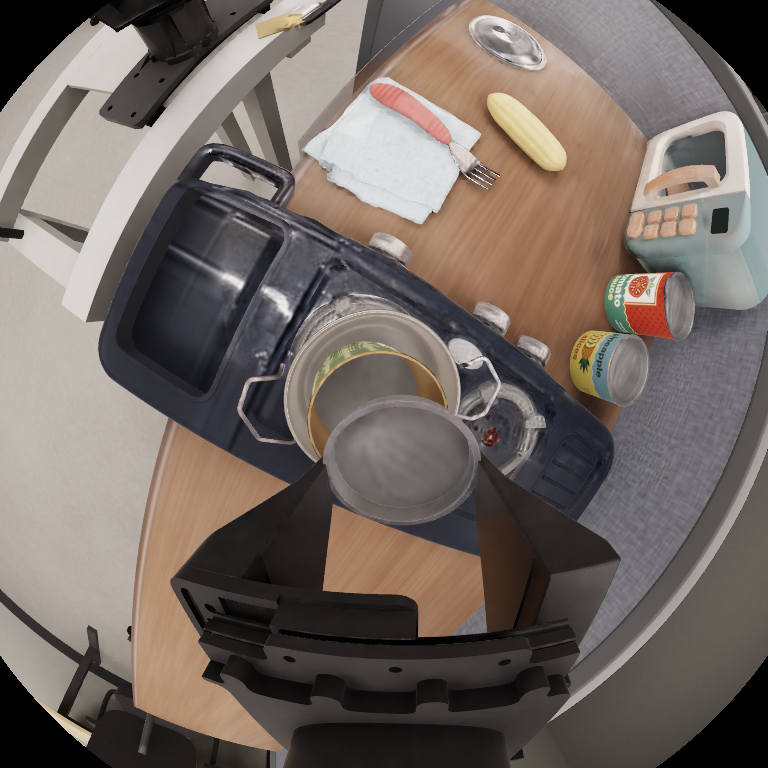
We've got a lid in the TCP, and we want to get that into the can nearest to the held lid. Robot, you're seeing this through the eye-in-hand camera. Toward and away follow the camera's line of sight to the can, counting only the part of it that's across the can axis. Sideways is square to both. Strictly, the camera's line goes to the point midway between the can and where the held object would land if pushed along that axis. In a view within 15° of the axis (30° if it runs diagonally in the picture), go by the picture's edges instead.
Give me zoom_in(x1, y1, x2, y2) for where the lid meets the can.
zoom_in(220, 330, 550, 660)
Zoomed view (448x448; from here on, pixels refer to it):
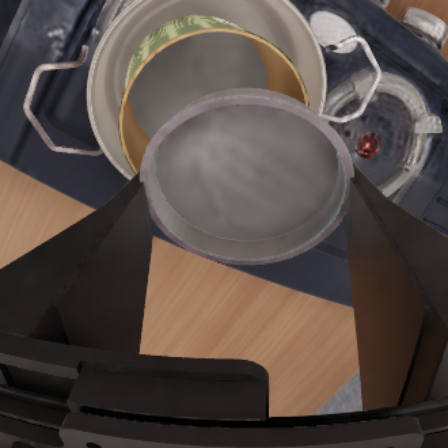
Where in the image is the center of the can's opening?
(217, 125)
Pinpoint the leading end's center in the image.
(246, 171)
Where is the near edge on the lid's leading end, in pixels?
(206, 94)
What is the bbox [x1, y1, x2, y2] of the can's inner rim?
[123, 32, 305, 206]
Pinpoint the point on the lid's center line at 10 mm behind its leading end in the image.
(246, 191)
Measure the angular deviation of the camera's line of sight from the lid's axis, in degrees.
36°
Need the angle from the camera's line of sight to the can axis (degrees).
21°
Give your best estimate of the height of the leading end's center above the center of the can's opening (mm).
9.6 mm
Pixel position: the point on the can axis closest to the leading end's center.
(221, 135)
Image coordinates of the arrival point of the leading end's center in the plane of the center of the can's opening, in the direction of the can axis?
(240, 160)
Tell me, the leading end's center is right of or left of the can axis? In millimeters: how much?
right, 2.0 mm
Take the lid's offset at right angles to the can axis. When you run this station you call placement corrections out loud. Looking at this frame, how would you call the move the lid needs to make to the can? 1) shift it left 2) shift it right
1
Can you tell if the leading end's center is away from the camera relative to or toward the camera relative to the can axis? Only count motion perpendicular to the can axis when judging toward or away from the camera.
away
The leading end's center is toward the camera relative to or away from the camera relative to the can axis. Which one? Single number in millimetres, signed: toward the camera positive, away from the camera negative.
-14.8
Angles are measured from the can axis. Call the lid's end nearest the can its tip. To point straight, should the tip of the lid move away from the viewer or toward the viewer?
away
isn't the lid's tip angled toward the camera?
yes
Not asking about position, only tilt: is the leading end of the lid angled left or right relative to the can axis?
right
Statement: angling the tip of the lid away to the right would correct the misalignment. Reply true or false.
false
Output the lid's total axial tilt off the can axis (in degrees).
17°
